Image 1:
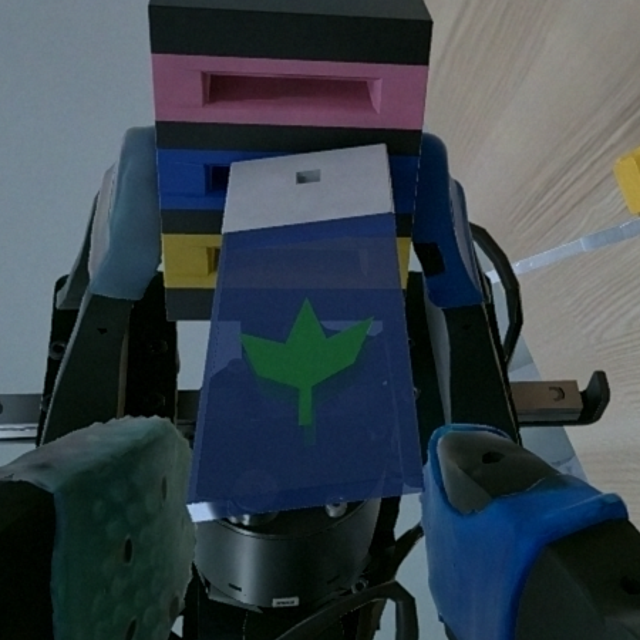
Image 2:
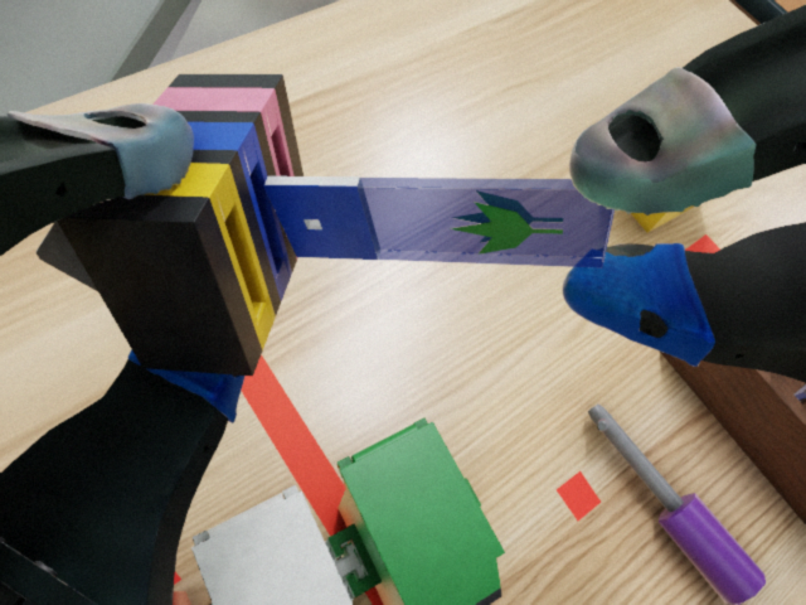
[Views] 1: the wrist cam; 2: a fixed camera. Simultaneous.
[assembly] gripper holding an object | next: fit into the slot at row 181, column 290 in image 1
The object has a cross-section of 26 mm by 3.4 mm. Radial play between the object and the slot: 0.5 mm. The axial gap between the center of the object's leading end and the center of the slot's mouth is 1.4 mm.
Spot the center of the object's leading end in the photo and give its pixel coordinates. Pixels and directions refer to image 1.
(310, 161)
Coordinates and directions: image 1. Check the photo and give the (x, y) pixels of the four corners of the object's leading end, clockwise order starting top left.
(231, 161), (385, 142), (388, 160), (235, 179)
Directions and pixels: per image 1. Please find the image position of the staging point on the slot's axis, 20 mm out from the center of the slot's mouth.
(294, 240)
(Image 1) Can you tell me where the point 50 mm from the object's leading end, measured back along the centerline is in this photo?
(308, 348)
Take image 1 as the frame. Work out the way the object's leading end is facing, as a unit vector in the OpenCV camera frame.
[-0.09, -0.62, 0.78]
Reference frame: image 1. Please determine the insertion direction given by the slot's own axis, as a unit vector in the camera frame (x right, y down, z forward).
[-0.14, -0.58, 0.80]
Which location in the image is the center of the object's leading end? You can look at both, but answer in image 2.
(282, 219)
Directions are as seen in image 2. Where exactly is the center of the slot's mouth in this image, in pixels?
(268, 220)
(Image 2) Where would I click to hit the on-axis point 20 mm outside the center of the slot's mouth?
(352, 223)
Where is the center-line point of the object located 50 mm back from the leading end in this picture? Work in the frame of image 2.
(489, 224)
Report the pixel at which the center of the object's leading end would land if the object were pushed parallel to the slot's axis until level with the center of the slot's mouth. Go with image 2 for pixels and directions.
(276, 219)
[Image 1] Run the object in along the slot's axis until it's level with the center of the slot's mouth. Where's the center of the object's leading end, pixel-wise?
(309, 157)
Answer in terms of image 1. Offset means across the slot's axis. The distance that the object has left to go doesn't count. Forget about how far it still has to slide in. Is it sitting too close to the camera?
Yes
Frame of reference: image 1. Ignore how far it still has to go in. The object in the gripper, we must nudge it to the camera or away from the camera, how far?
Away from the camera, 4.3 mm.
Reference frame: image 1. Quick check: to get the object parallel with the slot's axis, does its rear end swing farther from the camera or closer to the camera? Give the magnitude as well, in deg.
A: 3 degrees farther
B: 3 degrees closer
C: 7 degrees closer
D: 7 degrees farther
B
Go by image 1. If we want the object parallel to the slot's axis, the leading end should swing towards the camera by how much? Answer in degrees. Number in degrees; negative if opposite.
-3
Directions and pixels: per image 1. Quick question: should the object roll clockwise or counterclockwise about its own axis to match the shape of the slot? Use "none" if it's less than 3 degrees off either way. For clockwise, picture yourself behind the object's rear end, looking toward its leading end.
Clockwise
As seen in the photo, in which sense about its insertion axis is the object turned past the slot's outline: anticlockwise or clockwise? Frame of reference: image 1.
anticlockwise
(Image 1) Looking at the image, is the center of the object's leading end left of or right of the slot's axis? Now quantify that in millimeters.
Right, 3.6 mm
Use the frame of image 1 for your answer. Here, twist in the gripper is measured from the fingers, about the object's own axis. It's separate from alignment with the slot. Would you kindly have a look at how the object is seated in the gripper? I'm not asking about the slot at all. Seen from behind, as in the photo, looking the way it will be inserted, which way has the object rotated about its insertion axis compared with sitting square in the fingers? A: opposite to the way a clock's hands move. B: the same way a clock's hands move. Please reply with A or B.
A
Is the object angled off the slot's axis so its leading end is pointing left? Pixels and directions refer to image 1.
No
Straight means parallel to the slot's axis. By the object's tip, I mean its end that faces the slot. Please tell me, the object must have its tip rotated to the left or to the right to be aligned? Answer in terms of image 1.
To the left.
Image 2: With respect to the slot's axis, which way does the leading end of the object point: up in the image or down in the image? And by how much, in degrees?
0 degrees
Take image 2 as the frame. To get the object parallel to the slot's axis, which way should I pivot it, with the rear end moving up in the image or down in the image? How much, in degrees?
0 degrees
